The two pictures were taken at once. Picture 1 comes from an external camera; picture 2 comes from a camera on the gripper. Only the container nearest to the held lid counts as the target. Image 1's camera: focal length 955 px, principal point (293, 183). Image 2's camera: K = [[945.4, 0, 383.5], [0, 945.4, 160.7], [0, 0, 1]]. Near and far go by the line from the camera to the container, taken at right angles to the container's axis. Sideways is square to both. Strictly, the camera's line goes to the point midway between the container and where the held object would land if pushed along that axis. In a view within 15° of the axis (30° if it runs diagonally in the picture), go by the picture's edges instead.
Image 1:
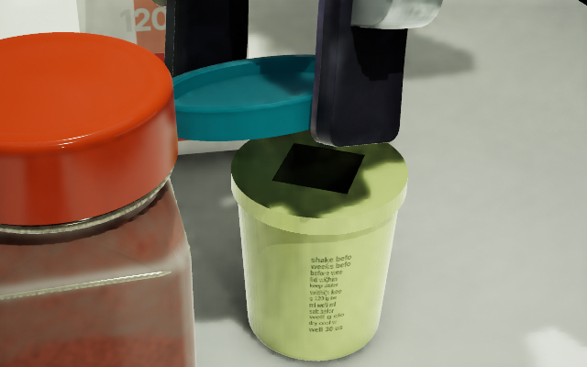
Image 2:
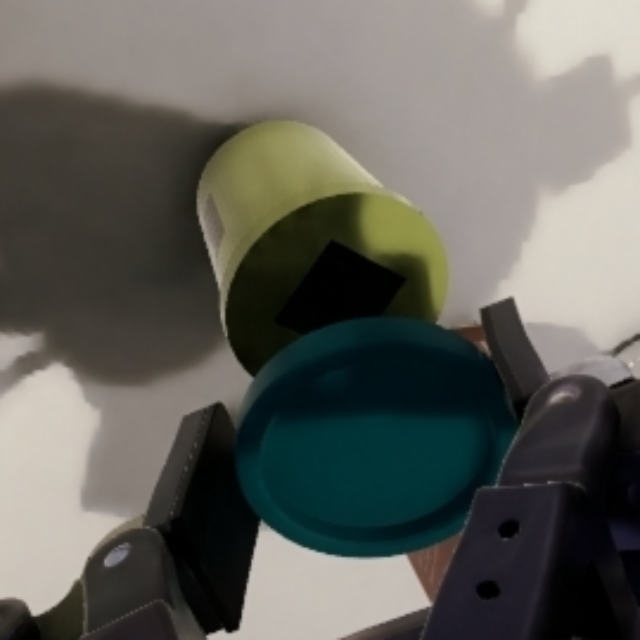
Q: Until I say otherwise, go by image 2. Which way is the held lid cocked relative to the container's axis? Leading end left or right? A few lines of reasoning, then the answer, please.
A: Leading end at (375, 429)
10 mm back along its center line: (380, 470)
If it were straight, that would be at (395, 465)
The difference has a component of 15.1 px left
At about 5.82 px/mm, that's 15.1 / 5.82 = 2.6 mm
Its rear end leans asin(2.6 / 10) = 15° that way, so its leading end points right
Answer: Right
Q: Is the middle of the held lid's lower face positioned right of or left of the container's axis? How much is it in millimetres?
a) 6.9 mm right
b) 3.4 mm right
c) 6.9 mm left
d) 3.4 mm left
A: c
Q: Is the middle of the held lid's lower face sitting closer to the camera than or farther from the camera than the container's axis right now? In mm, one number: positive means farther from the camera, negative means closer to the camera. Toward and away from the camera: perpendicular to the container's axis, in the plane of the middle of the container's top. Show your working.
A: Image 2: leading end at (375, 429), container at (341, 299)
Image 1: leading end at (260, 108), container at (319, 167)
Let g be the gap along the axis, d the offset away from image 2's camera, and s the offset to the right in image 2
s ≈ -6.9 mm
In image 2 it looks 23.3 mm out along the axis: 0.6 g + 0.8 d + 0.02 s = 23.3
In image 1 it looks 13.7 mm out along the axis: 0.85 g - 0.39 d - 0.36 s = 13.7
Solving: g = 19.8 mm, d = 14.4 mm
Answer: 14.4
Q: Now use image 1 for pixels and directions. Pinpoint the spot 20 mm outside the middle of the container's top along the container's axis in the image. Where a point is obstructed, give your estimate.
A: (322, 98)
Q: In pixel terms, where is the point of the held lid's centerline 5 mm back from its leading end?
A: (257, 88)
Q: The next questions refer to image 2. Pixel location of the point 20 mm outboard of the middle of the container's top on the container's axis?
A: (377, 357)
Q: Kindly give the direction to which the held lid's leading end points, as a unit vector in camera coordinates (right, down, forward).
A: [-0.10, -0.45, 0.89]
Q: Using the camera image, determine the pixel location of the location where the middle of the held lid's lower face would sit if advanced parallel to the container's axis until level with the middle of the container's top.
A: (341, 368)
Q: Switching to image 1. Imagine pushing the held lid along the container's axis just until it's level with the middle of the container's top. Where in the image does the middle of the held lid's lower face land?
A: (260, 177)
